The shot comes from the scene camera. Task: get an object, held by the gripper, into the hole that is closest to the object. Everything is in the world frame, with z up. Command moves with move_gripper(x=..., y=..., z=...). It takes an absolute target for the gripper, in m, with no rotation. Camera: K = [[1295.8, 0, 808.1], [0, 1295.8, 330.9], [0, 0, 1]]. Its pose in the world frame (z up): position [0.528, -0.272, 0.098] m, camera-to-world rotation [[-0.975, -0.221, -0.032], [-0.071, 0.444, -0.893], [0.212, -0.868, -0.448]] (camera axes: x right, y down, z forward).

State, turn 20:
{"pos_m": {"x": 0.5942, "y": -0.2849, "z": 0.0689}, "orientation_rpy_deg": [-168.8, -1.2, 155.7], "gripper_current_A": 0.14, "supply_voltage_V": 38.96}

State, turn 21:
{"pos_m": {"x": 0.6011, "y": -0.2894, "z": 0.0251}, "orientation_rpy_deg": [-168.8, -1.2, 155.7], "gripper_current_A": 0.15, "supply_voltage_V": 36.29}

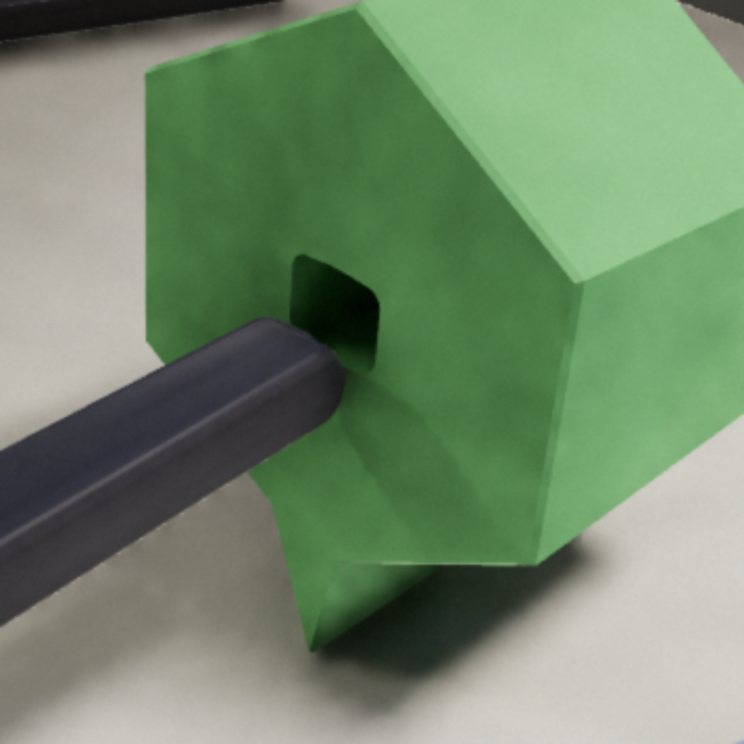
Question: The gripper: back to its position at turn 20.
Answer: move_gripper(x=0.5942, y=-0.2849, z=0.0689)

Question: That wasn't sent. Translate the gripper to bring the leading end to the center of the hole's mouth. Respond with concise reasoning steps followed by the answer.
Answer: Now at {"x": 0.6011, "y": -0.2894, "z": 0.0251}
Move by {"x": -0.0008, "y": -0.0017, "z": 0.0034}
x: 0.6011 - 0.0008 = 0.6003
y: -0.2894 - 0.0017 = -0.2911
z: 0.0251 + 0.0034 = 0.0285
So: move_gripper(x=0.6003, y=-0.2911, z=0.0285)

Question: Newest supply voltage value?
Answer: 36.29 V

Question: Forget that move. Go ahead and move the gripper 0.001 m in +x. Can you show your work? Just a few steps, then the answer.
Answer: Now at {"x": 0.6011, "y": -0.2894, "z": 0.0251}
Move by {"x": 0.0010, "y": 0.0000, "z": 0.0000}
x: 0.6011 + 0.0010 = 0.6021
y: -0.2894 + 0.0000 = -0.2894
z: 0.0251 + 0.0000 = 0.0251
So: move_gripper(x=0.6021, y=-0.2894, z=0.0251)
